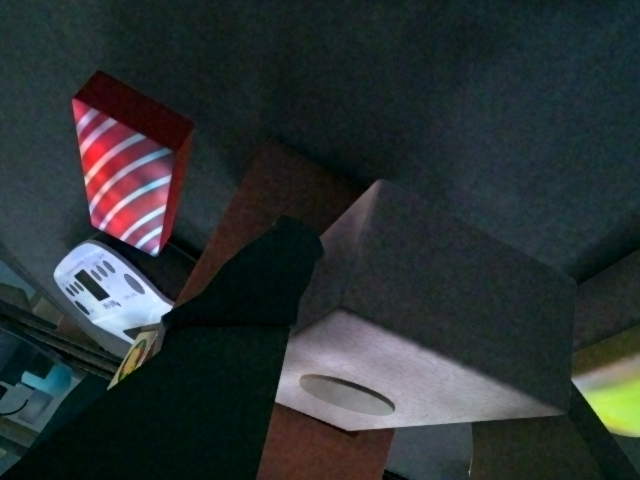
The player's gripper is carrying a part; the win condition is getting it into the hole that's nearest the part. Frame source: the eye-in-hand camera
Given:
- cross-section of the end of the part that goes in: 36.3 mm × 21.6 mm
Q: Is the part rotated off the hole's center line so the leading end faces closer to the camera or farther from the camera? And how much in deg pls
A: 2° closer

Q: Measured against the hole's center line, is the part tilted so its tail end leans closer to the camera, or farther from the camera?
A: Farther

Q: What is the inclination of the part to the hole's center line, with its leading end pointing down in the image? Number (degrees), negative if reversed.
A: +1

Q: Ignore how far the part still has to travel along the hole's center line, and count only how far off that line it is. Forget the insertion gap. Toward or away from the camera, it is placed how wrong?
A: Too much toward the camera
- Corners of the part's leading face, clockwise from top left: (252, 302), (370, 354), (349, 432), (220, 380)
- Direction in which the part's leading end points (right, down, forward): [-0.37, 0.36, 0.86]
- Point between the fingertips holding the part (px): (406, 282)
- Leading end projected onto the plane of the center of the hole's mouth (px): (298, 367)

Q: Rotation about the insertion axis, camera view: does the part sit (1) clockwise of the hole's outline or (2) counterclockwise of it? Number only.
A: 2

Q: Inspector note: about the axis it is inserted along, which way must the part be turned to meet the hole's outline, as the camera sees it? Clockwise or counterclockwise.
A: clockwise
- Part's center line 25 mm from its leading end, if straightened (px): (336, 353)

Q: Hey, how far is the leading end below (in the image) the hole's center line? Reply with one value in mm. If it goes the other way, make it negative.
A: +0.3
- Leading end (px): (300, 366)
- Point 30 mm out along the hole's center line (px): (353, 345)
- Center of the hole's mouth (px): (307, 362)
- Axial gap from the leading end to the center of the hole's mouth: 1.3 mm
